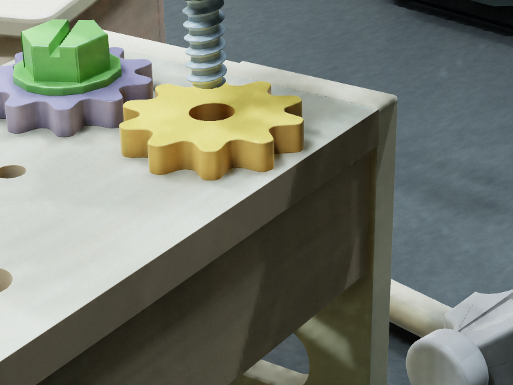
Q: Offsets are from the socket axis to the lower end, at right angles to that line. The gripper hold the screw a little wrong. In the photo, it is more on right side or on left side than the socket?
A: Left side
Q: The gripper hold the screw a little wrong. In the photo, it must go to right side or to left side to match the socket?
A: Right side
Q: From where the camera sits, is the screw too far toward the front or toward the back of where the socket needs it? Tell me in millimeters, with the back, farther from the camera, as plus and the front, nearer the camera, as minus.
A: -1.4 mm
